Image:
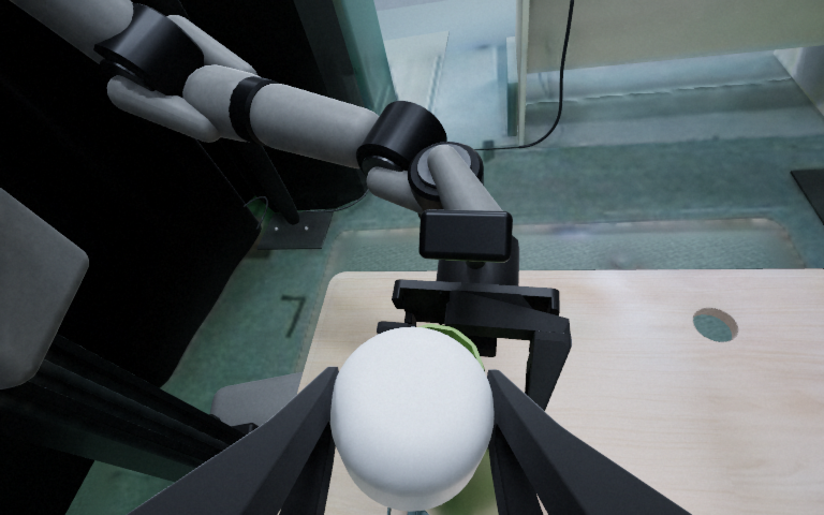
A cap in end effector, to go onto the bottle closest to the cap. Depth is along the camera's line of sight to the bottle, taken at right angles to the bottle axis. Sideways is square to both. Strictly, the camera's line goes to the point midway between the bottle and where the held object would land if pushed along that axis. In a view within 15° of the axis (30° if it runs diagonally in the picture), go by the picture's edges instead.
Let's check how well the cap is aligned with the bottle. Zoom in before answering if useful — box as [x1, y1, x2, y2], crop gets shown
[220, 165, 570, 515]
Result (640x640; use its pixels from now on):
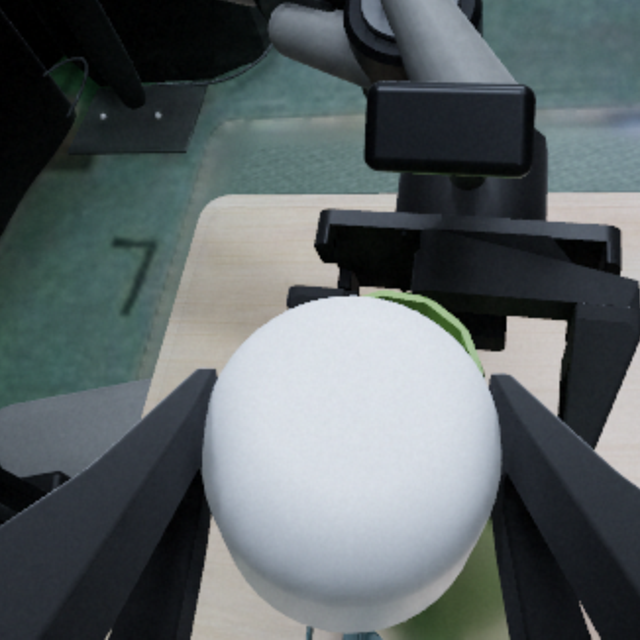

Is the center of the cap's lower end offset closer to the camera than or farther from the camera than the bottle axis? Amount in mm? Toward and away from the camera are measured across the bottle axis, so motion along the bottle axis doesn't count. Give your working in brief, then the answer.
Leading end at (349, 479), bottle at (383, 377)
Gap along the axis ≈ 8.6 mm
Pushed straight on, it lands at (359, 493)
Its miss has a component of 90.1 px closer to the camera
Scale that way ≈ 5.45 px/mm
Offset = 90.1 / 5.45 = 16.5 mm
So: closer, 16.5 mm

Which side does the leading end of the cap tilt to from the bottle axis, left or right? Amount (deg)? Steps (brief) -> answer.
Leading end at (349, 479)
30 mm back along its center line: (354, 407)
If it were straight, that would be at (308, 417)
The difference has a component of 45.8 px right
At about 7.61 px/mm, that's 45.8 / 7.61 = 6.0 mm
Its back end leans asin(6.0 / 30) = 12° that way, so its leading end points left
So: left, 12 degrees

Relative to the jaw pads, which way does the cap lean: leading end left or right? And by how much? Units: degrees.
left, 1 degree
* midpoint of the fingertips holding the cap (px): (353, 402)
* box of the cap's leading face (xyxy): [218, 357, 481, 633]
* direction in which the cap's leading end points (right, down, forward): [-0.02, 0.64, 0.77]
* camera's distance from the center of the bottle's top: 14.6 cm
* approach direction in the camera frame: [0.18, 0.60, 0.78]
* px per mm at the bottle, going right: 5.3
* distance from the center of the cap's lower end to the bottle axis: 21.1 mm
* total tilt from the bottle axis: 12 degrees
